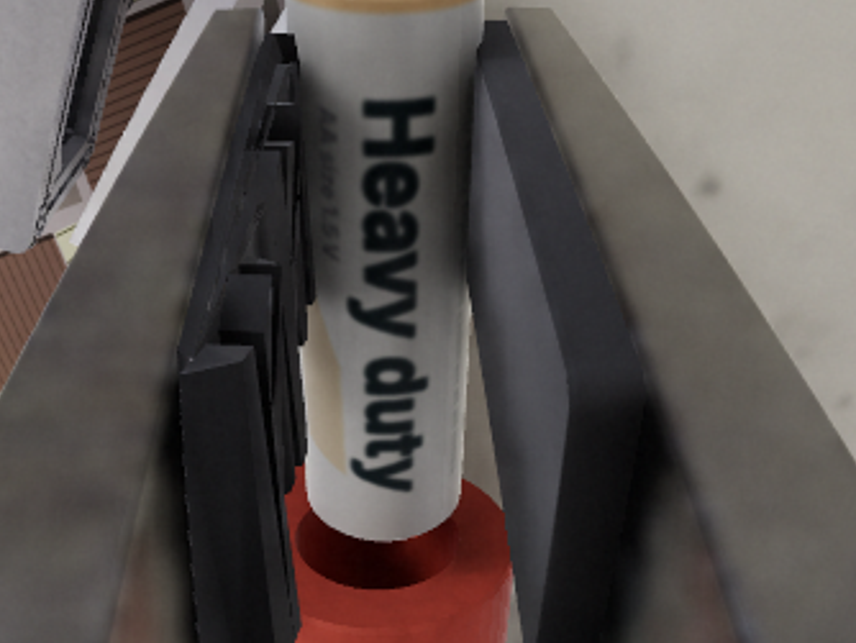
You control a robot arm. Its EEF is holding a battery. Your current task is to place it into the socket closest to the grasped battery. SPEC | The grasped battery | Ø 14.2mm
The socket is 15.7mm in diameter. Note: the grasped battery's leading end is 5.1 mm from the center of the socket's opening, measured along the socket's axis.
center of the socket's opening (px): (377, 536)
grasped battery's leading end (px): (383, 494)
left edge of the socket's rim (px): (295, 534)
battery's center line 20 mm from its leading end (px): (384, 312)
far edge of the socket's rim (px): (378, 487)
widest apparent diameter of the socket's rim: 164 px
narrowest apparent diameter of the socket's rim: 102 px
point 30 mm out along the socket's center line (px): (379, 247)
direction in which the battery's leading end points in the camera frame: [0.00, 0.86, 0.51]
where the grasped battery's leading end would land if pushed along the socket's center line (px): (383, 537)
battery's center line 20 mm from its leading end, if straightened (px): (385, 301)
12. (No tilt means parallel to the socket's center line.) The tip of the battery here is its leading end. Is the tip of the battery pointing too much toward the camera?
No
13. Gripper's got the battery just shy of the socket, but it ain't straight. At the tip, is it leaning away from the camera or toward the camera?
Away
